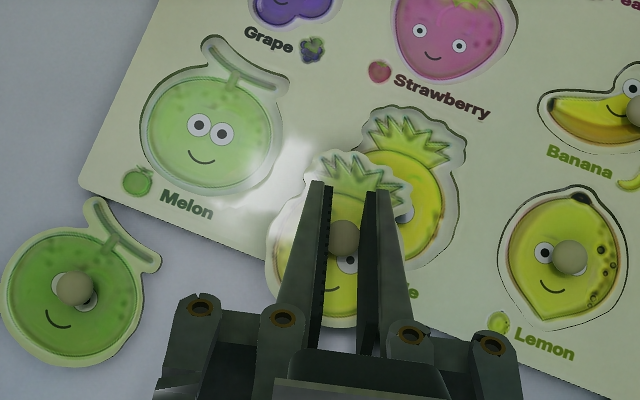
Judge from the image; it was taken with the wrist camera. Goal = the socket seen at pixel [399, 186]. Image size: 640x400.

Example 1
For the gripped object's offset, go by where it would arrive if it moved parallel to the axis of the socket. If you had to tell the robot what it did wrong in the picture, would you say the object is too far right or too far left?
I'd say it's too far left.
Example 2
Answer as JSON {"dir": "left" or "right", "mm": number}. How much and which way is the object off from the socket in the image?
{"dir": "left", "mm": 23.9}
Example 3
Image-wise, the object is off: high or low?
Low
